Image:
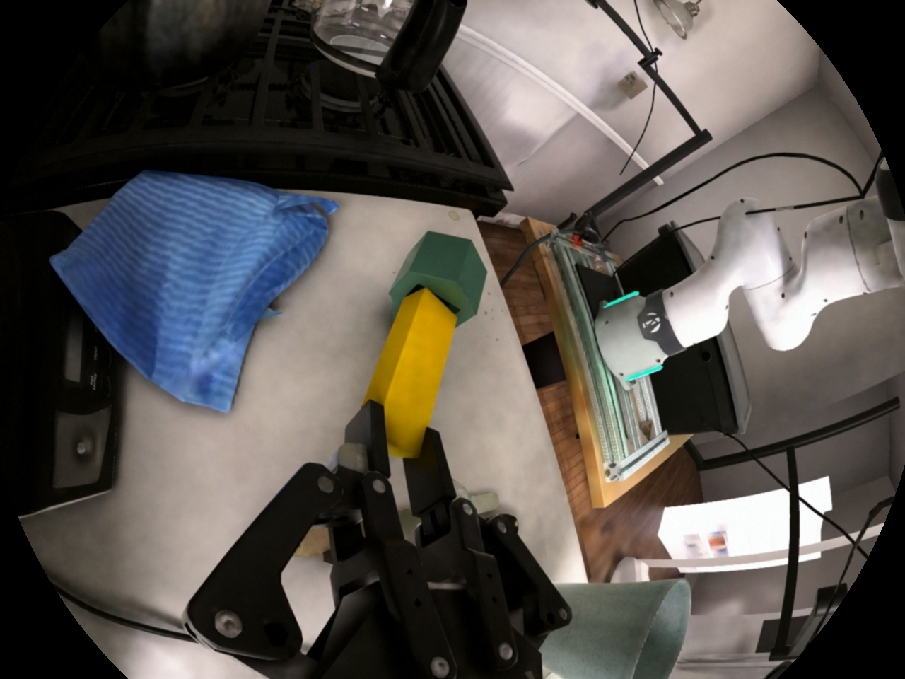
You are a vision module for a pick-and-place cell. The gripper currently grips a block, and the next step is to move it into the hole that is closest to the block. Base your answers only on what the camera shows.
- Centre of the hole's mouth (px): (431, 304)
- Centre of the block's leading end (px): (430, 306)
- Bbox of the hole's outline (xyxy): [402, 283, 460, 322]
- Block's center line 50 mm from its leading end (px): (405, 384)
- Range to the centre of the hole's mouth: 18.5 cm
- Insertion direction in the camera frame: [0.24, -0.82, 0.53]
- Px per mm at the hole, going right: 1.8
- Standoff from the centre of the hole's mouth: 2.0 mm
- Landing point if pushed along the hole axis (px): (431, 304)
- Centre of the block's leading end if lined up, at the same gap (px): (430, 306)
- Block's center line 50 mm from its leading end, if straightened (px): (402, 385)

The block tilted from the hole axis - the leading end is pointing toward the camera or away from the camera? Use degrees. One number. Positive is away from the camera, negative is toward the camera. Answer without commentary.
2

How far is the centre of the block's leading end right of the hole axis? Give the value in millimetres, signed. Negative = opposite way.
0.3

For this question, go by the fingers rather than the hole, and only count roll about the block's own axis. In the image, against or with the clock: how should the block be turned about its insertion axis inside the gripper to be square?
against the clock

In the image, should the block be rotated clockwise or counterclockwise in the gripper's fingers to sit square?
counterclockwise

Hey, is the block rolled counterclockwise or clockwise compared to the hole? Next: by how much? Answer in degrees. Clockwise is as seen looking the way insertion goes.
Clockwise, 16 degrees

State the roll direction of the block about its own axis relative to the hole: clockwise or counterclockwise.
Clockwise
